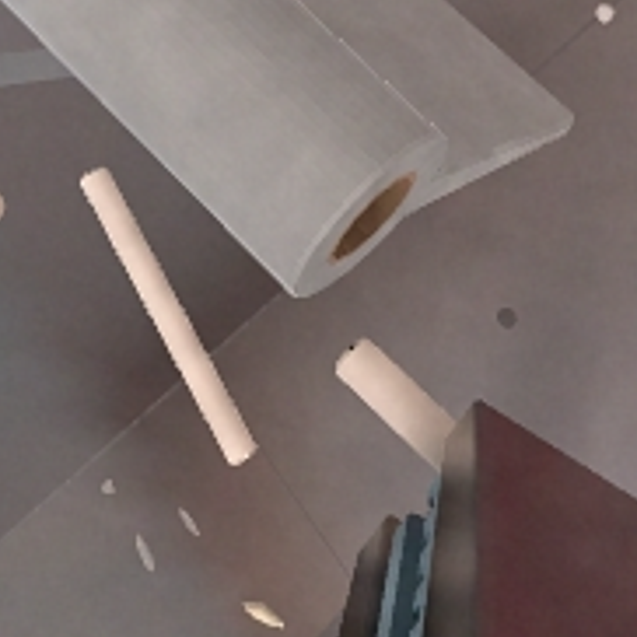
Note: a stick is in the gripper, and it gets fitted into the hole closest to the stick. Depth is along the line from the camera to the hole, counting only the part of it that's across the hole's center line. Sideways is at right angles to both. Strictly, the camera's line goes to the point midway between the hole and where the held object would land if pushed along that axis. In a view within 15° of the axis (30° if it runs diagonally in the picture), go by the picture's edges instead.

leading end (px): (348, 352)
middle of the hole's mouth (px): (373, 218)
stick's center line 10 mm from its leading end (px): (430, 431)
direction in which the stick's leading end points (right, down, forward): [-0.73, -0.61, 0.30]
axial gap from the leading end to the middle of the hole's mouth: 7 mm
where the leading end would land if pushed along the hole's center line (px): (298, 301)
